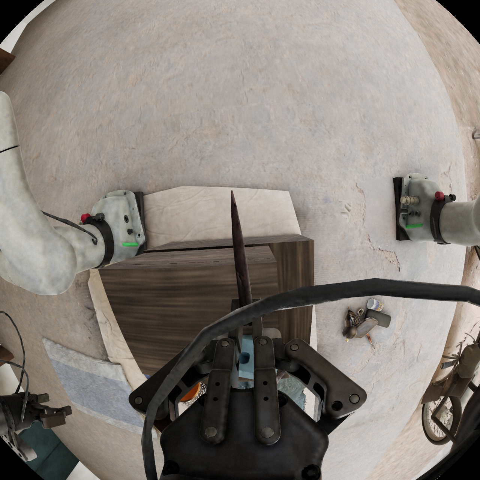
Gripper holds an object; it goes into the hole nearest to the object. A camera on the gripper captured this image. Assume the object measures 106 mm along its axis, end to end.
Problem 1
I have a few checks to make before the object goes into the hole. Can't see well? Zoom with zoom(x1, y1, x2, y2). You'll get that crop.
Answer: zoom(180, 260, 310, 390)
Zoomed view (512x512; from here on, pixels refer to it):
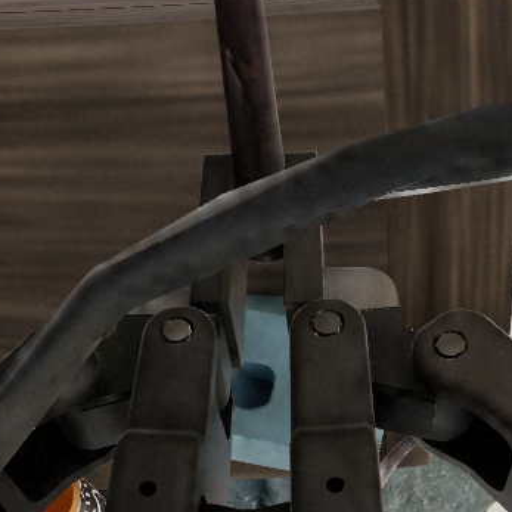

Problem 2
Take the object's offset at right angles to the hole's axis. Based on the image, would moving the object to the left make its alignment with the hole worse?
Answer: No

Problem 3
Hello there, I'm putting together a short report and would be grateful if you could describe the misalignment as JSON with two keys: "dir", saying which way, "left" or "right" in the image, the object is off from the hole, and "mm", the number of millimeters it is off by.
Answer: {"dir": "right", "mm": 10.1}

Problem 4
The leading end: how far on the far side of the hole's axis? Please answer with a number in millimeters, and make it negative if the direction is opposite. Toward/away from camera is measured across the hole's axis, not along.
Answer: -2.1

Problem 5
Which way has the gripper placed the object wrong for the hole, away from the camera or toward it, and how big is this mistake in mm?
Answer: Toward the camera, 2.1 mm.

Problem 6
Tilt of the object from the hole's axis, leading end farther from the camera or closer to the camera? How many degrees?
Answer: 9° closer

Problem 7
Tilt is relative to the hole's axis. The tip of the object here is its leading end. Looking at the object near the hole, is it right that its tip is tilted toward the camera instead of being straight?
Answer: Yes

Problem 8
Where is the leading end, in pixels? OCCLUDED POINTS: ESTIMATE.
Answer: (269, 244)

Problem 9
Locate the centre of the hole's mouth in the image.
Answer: (249, 384)

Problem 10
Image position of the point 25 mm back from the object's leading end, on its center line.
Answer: (258, 157)

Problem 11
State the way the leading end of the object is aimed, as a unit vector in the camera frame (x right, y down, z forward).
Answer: [0.11, 0.89, 0.44]

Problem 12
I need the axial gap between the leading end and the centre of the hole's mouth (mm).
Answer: 78.2

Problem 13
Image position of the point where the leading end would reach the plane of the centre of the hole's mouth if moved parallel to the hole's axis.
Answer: (286, 385)
